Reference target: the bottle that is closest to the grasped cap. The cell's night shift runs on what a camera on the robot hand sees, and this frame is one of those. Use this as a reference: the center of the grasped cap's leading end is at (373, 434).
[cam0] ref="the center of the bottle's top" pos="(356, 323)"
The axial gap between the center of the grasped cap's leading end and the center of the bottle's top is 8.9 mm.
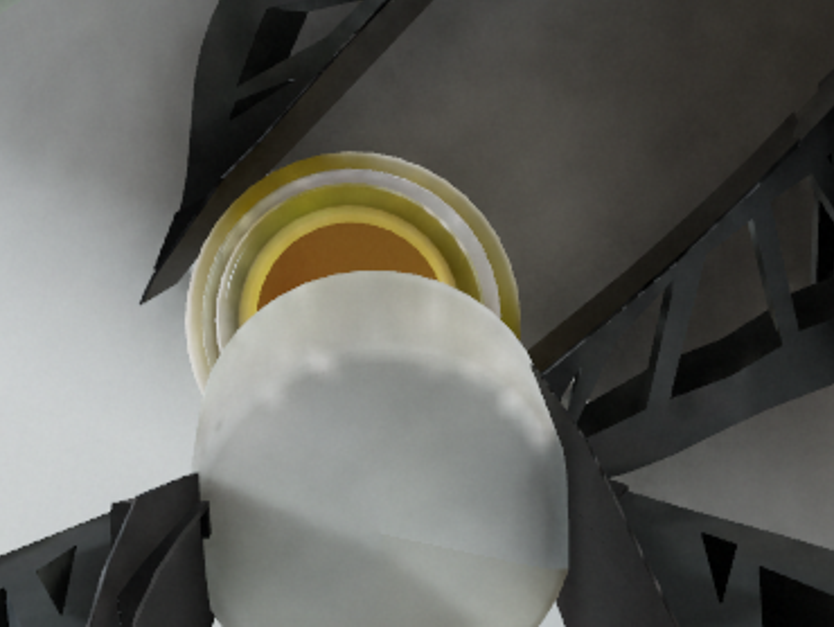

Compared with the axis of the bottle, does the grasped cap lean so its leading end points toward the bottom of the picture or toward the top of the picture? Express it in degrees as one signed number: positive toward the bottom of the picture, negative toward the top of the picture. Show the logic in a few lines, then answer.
Leading end at (373, 434)
10 mm back along its center line: (378, 491)
If it were straight, that would be at (374, 444)
The difference has a component of 47.7 px toward the bottom of the picture
At about 12.55 px/mm, that's 47.7 / 12.55 = 3.8 mm
Its back end leans asin(3.8 / 10) = 22° that way, so its leading end points toward the top of the picture
So: -22

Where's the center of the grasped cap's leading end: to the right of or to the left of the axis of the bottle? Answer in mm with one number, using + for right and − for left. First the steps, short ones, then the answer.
Leading end at (373, 434), bottle at (356, 323)
Gap along the axis ≈ 8.9 mm
Pushed straight on, it lands at (372, 427)
Its miss has a component of 15.3 px right
Scale that way ≈ 10.35 px/mm
Offset = 15.3 / 10.35 = 1.5 mm
So: +1.5

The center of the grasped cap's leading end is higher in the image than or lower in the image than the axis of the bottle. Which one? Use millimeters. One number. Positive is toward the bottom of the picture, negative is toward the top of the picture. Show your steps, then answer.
Leading end at (373, 434), bottle at (356, 323)
Gap along the axis ≈ 8.9 mm
Pushed straight on, it lands at (372, 427)
Its miss has a component of 104.0 px toward the bottom of the picture
Scale that way ≈ 10.57 px/mm
Offset = 104.0 / 10.57 = 9.8 mm
So: +9.8

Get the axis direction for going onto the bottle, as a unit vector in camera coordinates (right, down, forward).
[0.03, 0.17, 0.98]

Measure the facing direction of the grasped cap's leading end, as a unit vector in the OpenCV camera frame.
[-0.01, -0.21, 0.98]

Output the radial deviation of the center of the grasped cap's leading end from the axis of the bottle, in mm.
9.9 mm
